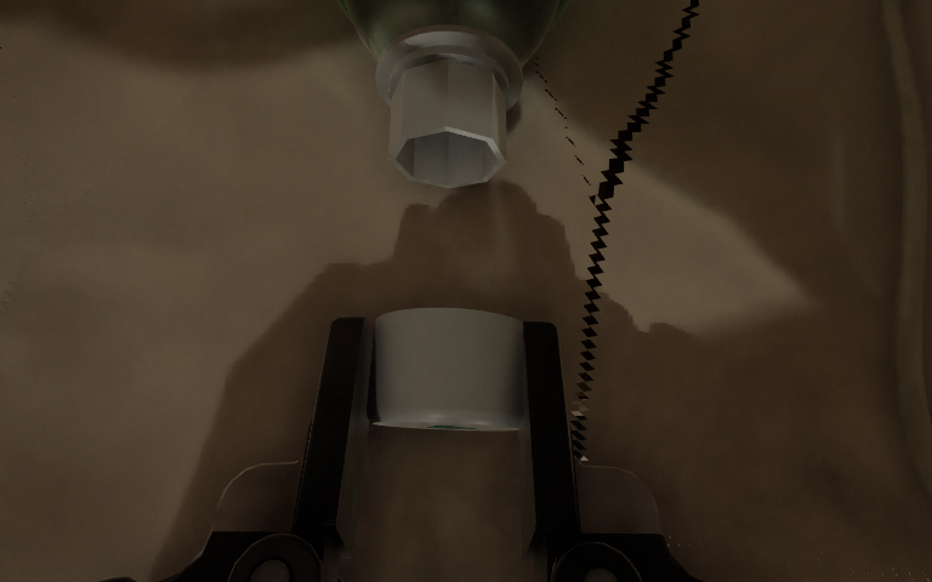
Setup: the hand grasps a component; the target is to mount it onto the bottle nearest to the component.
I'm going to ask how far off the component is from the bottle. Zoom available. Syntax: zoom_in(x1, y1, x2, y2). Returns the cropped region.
zoom_in(240, 70, 710, 540)
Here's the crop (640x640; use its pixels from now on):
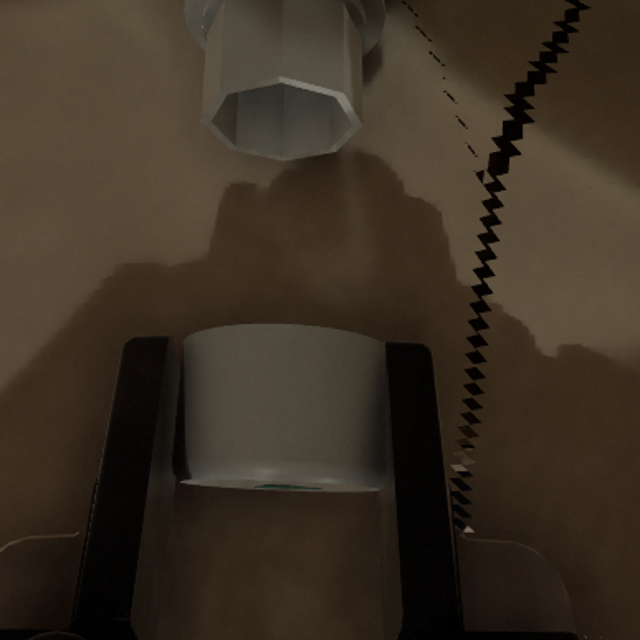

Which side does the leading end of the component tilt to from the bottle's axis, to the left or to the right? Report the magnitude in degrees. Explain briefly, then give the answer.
Leading end at (287, 351)
10 mm back along its center line: (284, 420)
If it were straight, that would be at (285, 420)
The difference has a component of 1.3 px to the left
At about 7.08 px/mm, that's 1.3 / 7.08 = 0.2 mm
Its rear end leans asin(0.2 / 10) = 1° that way, so its leading end points to the right
Answer: 1° right

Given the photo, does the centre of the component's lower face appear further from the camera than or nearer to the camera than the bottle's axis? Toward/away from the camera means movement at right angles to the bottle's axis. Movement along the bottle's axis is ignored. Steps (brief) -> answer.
Leading end at (287, 351), bottle at (281, 124)
Gap along the axis ≈ 34.7 mm
Pushed straight on, it lands at (293, 137)
Its miss has a component of 12.8 px further from the camera
Scale that way ≈ 3.26 px/mm
Offset = 12.8 / 3.26 = 3.9 mm
Answer: further

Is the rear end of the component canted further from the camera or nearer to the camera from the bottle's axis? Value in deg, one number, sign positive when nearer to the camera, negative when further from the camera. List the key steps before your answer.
If it were straight, the component would be seen about 78° from end-on
It's seen about 77° from end-on
Its rear end leans 78 - 77 = 1° nearer to the camera, so its leading end points further from the camera
Answer: 1

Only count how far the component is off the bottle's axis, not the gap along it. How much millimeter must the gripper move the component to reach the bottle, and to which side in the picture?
1.9 mm to the left

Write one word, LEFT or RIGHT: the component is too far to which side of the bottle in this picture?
RIGHT
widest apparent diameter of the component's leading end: 209 px
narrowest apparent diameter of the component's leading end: 48 px
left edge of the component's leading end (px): (183, 346)
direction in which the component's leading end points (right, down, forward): [0.04, -0.95, 0.30]
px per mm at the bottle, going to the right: 6.5
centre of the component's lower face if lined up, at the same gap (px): (274, 345)
